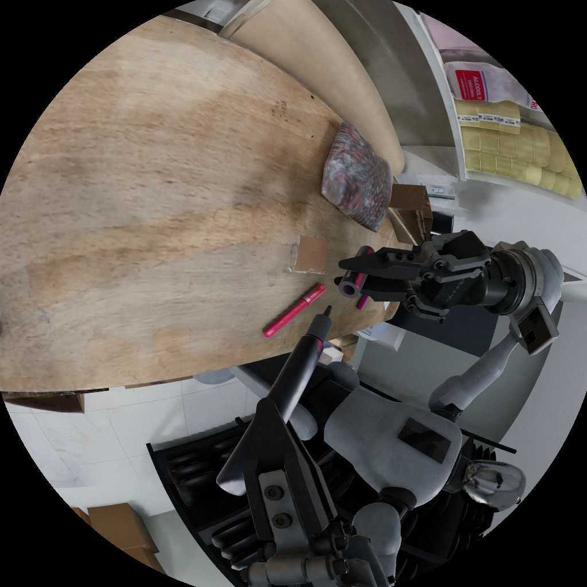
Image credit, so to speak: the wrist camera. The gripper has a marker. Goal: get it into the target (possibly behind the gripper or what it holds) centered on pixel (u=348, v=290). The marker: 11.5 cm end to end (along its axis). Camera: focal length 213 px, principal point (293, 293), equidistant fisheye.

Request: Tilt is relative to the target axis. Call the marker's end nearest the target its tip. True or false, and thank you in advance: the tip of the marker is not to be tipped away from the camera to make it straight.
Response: True

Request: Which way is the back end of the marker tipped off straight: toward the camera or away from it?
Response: The back end is tipped toward the camera.

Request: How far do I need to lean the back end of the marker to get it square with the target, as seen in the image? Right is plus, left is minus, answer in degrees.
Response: -3°

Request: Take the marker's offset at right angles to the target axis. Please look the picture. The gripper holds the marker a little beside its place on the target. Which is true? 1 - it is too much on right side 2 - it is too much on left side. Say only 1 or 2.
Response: 2

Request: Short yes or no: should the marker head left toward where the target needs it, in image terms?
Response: No
